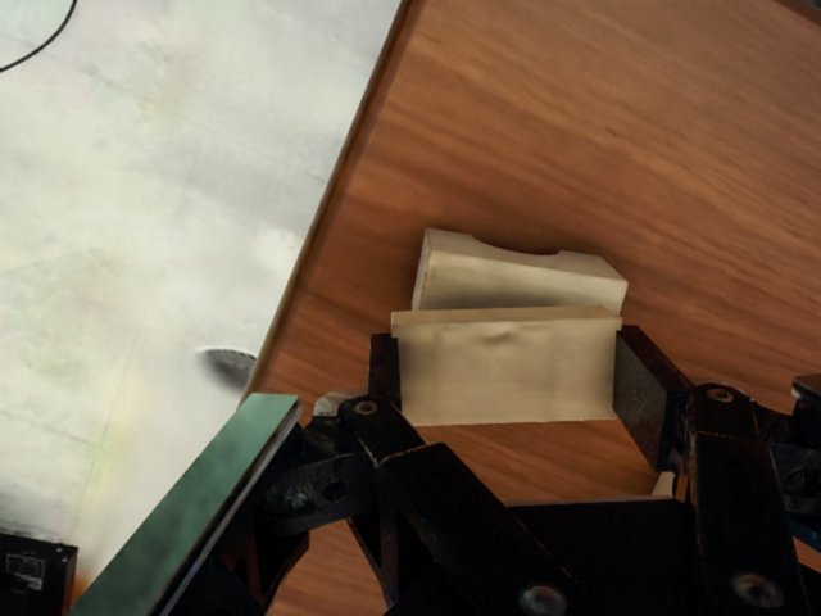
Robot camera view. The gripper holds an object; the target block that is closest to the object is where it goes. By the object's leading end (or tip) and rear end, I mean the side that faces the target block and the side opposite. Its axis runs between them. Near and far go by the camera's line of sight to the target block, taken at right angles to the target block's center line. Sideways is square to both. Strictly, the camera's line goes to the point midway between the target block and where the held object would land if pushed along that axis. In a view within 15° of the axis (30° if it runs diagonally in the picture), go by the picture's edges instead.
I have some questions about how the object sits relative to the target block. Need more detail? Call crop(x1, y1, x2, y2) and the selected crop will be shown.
crop(300, 120, 710, 530)
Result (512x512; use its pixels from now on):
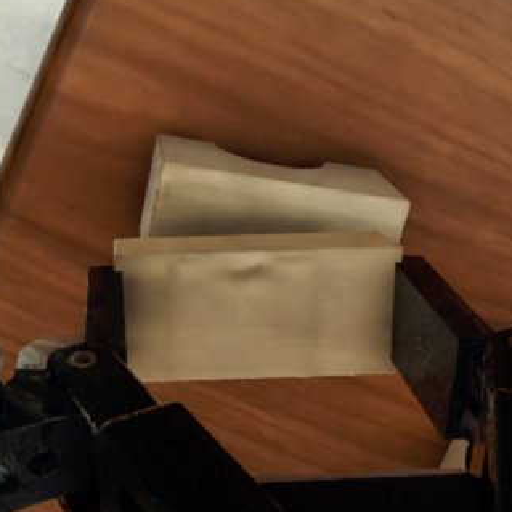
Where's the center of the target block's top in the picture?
(275, 236)
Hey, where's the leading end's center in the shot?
(246, 294)
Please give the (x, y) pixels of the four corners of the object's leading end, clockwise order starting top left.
(113, 238), (379, 229), (374, 349), (117, 358)
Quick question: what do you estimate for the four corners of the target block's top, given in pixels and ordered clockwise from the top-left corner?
(161, 160), (414, 200), (381, 307), (140, 271)
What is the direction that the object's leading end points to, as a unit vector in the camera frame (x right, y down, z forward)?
[-0.03, -0.21, 0.98]
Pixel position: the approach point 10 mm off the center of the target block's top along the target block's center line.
(283, 252)
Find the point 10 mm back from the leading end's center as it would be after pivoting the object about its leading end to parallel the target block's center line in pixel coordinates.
(253, 314)
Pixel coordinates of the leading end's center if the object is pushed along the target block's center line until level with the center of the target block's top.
(238, 269)
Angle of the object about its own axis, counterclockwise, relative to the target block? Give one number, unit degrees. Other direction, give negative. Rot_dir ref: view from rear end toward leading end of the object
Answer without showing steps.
11
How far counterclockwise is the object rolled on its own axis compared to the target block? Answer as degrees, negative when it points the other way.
11
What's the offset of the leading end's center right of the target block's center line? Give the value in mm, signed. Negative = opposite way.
-11
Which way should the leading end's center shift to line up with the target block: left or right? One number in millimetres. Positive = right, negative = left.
11
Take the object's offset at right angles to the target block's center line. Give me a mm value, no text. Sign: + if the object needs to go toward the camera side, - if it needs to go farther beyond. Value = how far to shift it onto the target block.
4
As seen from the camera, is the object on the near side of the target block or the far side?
far
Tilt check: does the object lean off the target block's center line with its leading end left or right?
Left
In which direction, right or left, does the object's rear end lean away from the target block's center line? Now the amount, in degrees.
4° right
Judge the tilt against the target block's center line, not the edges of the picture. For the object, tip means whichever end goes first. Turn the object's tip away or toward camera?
toward
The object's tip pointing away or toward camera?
away
